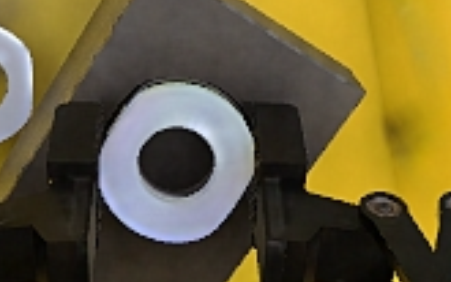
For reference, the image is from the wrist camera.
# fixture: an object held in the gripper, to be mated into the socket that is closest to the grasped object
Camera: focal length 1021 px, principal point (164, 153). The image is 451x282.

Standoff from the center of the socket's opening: 3.5 mm

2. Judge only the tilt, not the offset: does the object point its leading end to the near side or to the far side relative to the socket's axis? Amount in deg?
Far side, 8.0°

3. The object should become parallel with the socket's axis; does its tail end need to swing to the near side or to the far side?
Far side
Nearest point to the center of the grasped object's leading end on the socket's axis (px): (175, 164)
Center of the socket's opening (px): (175, 157)
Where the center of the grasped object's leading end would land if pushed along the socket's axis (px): (175, 146)

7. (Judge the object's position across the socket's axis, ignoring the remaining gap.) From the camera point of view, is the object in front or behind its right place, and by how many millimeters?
In front, 2.1 mm
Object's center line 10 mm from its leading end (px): (176, 166)
